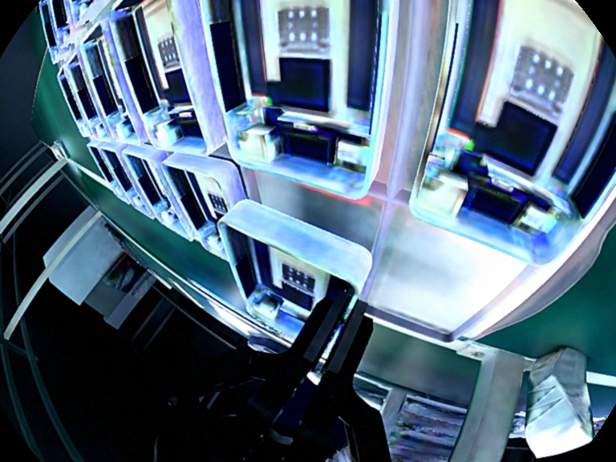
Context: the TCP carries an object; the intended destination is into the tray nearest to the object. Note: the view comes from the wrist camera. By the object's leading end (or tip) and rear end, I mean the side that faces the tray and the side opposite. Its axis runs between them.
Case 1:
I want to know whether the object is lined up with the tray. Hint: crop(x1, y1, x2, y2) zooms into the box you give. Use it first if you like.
crop(220, 130, 510, 420)
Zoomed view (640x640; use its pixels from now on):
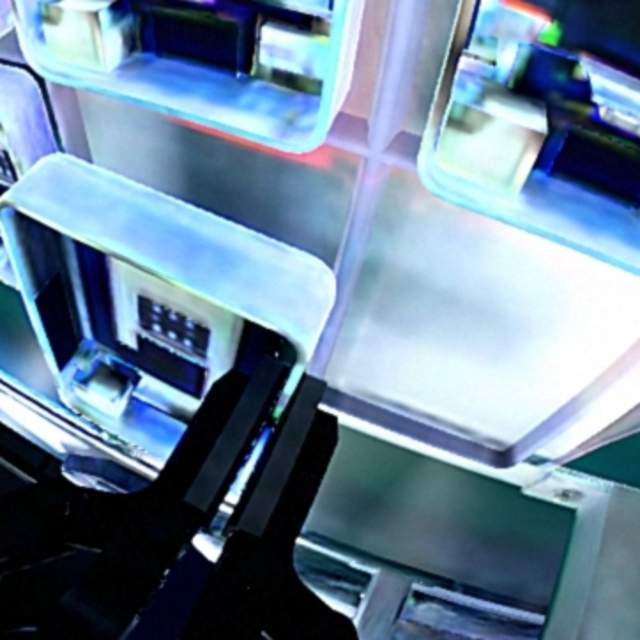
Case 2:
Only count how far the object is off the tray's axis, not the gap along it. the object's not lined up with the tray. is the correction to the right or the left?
to the left
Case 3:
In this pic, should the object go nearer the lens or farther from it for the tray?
Farther
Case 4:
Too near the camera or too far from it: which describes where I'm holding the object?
Too near the camera.
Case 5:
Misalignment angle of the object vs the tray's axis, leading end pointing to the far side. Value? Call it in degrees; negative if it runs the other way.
3.6
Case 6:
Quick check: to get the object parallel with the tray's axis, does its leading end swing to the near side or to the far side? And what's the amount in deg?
3.6° to the near side
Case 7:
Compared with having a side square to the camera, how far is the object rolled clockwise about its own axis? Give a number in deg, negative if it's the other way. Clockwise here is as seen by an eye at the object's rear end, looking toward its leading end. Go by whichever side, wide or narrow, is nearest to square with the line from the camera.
-14.4
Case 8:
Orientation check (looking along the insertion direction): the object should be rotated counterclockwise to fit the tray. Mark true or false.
True
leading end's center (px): (176, 335)
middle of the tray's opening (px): (199, 264)
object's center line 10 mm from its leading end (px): (157, 364)
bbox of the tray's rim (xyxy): [48, 69, 366, 394]
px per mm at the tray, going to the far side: 1.7
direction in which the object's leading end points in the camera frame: [0.46, -0.64, 0.61]
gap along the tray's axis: 26.1 mm
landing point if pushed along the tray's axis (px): (219, 265)
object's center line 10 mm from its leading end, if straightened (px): (157, 365)
